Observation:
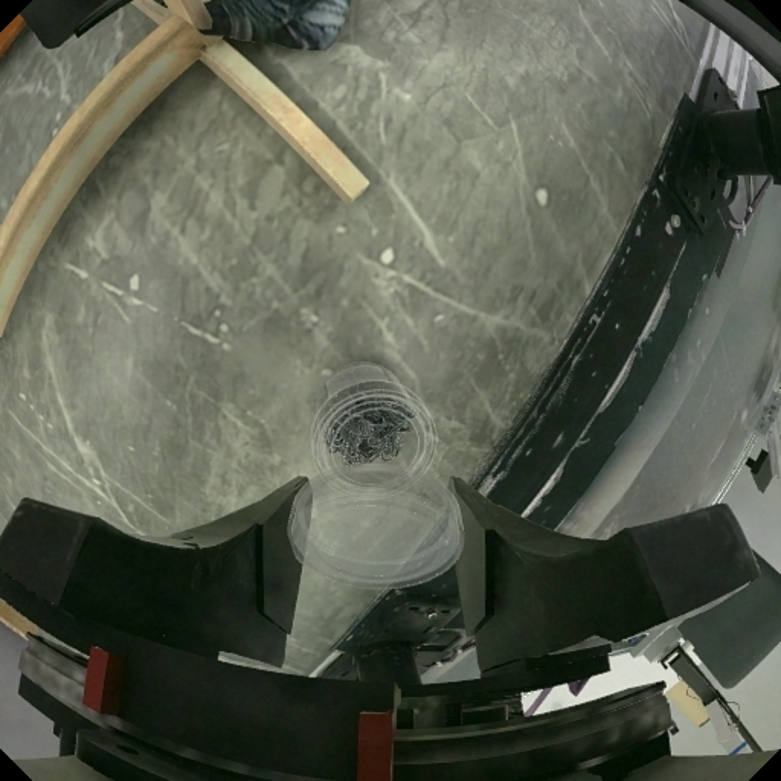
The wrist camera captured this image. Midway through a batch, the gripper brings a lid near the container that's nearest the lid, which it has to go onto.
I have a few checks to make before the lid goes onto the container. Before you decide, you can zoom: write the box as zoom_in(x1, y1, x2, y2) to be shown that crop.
zoom_in(180, 350, 500, 670)
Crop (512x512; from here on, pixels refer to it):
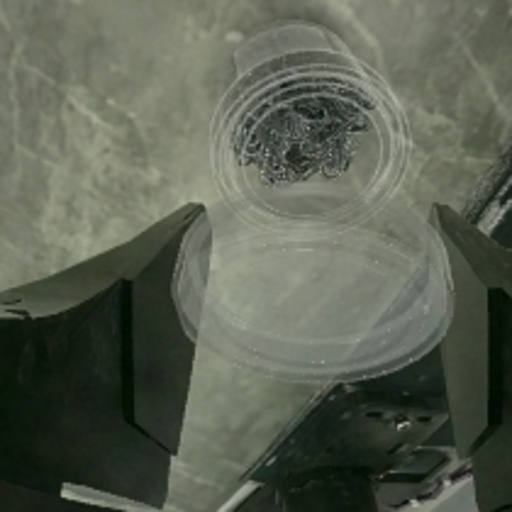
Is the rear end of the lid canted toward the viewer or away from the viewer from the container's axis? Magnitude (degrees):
away, 7 degrees
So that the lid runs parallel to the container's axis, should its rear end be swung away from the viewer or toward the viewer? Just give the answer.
toward
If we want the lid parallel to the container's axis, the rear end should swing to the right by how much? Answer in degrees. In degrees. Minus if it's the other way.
14
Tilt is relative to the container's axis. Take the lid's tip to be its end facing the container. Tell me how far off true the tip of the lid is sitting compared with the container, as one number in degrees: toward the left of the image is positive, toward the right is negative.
-14°
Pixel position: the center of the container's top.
(314, 160)
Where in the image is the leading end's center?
(313, 276)
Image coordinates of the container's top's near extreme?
(292, 86)
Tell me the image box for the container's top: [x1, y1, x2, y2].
[230, 83, 395, 227]
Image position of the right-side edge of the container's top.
(394, 135)
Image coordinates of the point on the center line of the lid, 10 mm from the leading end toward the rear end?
(311, 313)
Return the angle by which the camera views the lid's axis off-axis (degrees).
52 degrees
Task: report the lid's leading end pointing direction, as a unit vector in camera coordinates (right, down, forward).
[0.01, -0.52, 0.85]
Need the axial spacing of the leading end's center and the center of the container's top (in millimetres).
47.4 mm
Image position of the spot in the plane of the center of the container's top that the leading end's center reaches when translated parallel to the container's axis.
(283, 166)
